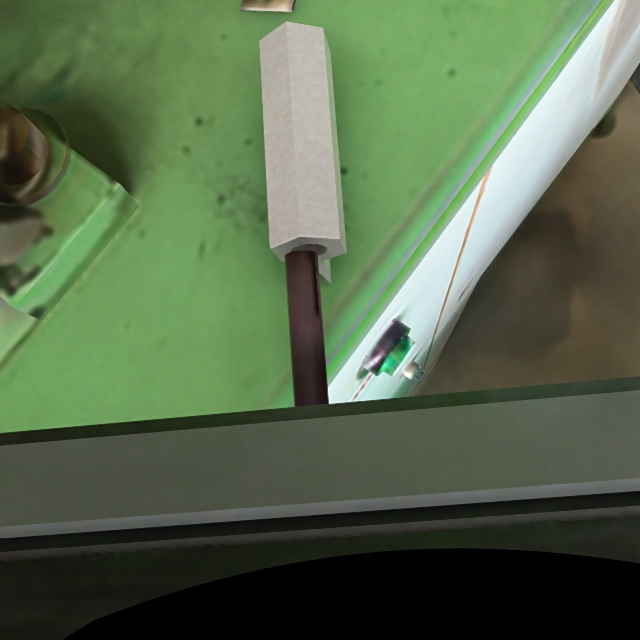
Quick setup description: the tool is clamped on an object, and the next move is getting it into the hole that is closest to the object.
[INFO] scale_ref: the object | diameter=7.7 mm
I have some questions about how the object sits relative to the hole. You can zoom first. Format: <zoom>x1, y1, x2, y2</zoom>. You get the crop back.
<zoom>200, 140, 400, 340</zoom>
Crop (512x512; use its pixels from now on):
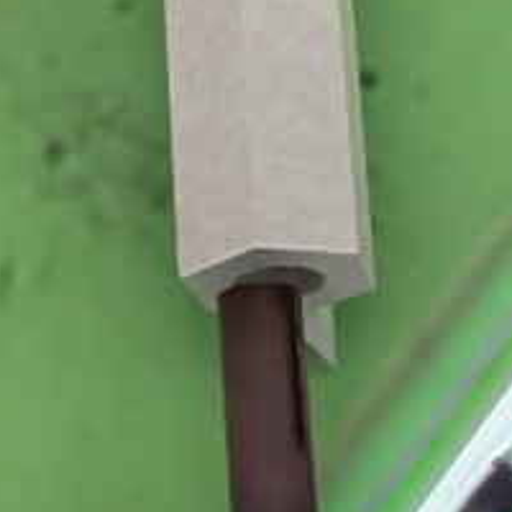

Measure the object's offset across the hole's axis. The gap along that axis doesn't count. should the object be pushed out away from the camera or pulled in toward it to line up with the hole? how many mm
pushed out away from the camera, 3.6 mm

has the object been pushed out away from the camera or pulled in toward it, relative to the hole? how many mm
pulled in toward the camera, 3.6 mm

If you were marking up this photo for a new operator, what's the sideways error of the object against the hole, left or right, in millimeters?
Left, 2.0 mm

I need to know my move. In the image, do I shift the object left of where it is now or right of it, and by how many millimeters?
Right of it, 2.0 mm

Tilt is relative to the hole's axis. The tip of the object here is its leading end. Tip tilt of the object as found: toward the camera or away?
As found, the tip is tilted 4° toward the camera.

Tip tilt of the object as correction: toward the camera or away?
As correction, the tip should be tilted 4° away from the camera.

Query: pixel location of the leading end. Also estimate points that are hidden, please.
(258, 294)

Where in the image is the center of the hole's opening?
(279, 283)

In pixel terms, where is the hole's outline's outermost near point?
(278, 266)

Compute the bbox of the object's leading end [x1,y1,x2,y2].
[215, 281, 300, 306]

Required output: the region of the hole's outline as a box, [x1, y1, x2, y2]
[233, 266, 325, 299]

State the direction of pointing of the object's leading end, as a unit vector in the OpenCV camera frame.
[-0.07, -0.98, 0.19]

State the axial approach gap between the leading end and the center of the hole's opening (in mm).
2.3 mm

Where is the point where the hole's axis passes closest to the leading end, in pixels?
(280, 306)

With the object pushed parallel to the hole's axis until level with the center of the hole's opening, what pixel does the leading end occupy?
(256, 270)
